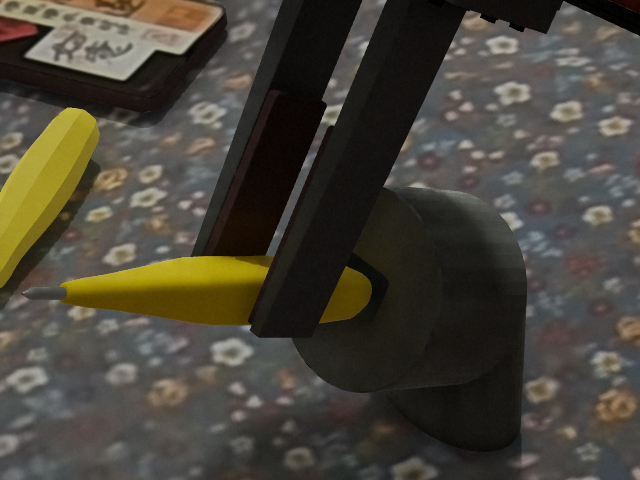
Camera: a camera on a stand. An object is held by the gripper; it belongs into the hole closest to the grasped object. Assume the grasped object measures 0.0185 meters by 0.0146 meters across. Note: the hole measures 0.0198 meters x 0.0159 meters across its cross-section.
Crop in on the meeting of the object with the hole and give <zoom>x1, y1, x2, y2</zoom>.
<zoom>160, 110, 460, 410</zoom>
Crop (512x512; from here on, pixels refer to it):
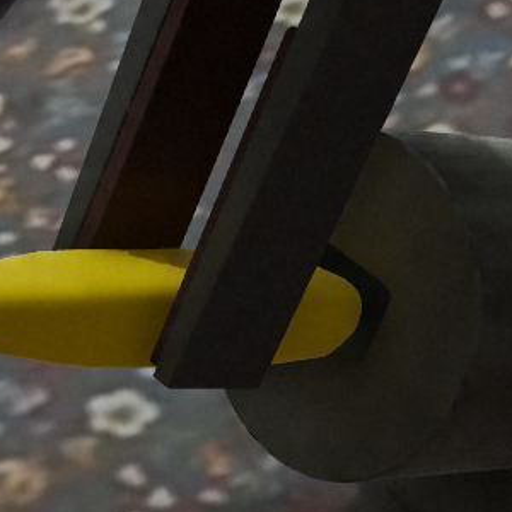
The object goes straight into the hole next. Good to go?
Not yet. Roll the object 10° clockwise, as seen from its rear end. Then guide it straight in.
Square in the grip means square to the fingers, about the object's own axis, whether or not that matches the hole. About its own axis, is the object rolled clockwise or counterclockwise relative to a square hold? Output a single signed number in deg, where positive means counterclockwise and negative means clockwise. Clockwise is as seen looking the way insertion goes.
+8
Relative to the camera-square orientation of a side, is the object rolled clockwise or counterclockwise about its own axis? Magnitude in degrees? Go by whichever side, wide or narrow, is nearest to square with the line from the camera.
21° clockwise
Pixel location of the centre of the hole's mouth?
(335, 303)
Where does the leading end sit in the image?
(330, 304)
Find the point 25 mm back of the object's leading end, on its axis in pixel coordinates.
(226, 306)
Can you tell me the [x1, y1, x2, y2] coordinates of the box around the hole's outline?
[277, 231, 395, 376]
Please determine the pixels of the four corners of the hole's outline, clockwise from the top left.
(314, 231), (395, 292), (356, 376), (277, 314)
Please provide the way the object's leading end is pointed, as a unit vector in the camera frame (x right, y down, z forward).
[0.66, 0.02, 0.75]
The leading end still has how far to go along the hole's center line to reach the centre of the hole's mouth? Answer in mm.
1 mm
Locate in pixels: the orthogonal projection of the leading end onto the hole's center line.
(330, 303)
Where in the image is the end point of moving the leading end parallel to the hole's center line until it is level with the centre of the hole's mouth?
(335, 304)
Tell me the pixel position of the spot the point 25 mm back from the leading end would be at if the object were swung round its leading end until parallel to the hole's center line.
(226, 305)
